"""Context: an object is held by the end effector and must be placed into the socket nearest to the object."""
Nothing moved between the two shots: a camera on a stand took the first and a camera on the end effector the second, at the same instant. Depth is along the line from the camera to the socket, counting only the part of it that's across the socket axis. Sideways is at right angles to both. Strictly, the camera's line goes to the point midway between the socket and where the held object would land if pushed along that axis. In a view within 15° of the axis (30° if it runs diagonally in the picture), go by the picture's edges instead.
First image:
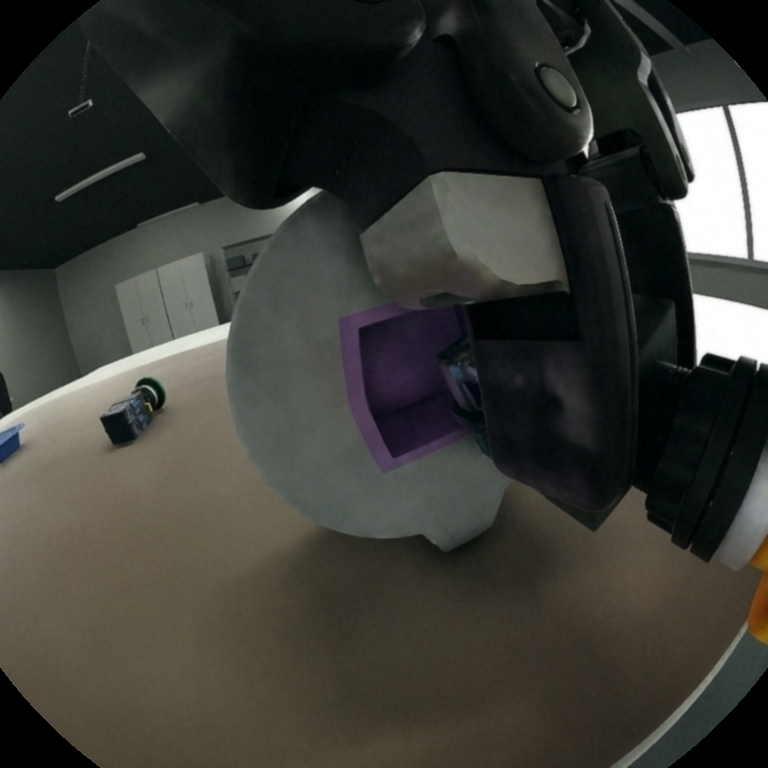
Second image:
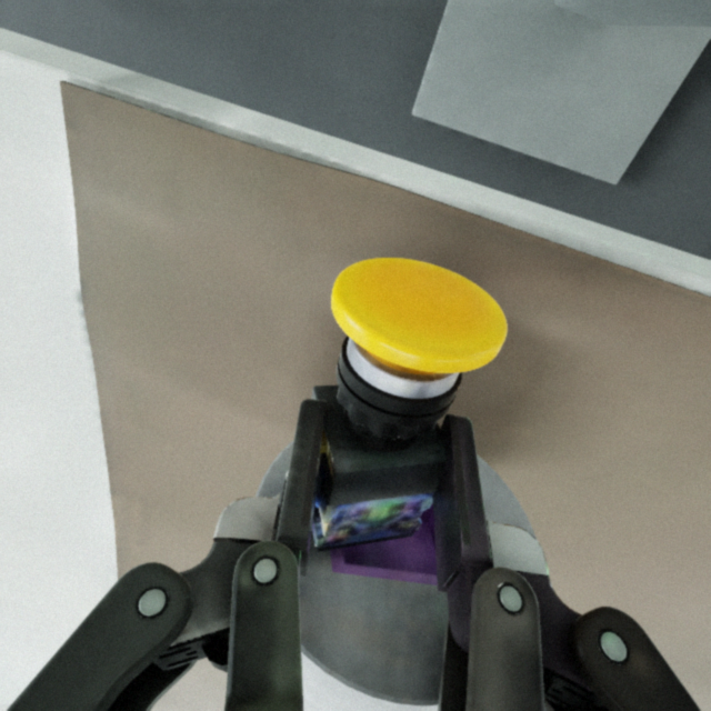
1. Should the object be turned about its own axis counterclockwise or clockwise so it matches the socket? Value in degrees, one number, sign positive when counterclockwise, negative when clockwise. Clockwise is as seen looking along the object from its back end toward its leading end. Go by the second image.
-17
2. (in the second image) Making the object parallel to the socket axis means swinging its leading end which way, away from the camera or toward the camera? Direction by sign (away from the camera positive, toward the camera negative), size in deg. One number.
0
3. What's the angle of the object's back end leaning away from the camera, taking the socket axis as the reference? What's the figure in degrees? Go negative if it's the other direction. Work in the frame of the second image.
0
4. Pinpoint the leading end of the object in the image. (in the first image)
[502, 368]
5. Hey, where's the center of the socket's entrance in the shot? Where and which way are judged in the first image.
[447, 372]
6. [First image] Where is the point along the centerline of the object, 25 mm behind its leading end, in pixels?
[584, 398]
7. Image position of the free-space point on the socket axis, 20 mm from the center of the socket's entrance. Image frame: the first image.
[506, 399]
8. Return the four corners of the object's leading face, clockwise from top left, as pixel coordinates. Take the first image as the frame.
[425, 362], [529, 284], [556, 372], [470, 451]
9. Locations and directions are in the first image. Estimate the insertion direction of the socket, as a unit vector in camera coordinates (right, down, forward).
[-0.36, -0.27, 0.89]
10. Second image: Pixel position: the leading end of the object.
[355, 502]
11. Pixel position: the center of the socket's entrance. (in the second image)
[400, 522]
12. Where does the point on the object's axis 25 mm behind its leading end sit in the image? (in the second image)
[371, 453]
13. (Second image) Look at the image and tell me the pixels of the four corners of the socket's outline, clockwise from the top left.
[342, 472], [452, 489], [467, 579], [336, 562]
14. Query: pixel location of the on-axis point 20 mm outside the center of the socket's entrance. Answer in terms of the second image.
[418, 484]
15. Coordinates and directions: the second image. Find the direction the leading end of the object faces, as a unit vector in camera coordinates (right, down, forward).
[-0.18, 0.77, 0.61]
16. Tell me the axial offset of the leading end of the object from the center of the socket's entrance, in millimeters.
1.3
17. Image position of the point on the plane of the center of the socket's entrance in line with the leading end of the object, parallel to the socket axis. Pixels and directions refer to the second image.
[354, 504]
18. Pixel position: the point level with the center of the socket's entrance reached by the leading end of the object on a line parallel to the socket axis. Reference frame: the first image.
[499, 367]
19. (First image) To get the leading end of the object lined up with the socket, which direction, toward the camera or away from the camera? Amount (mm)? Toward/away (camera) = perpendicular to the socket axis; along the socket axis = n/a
14.4 mm toward
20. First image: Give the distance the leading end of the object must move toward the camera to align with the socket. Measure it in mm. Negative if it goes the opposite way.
+14.4
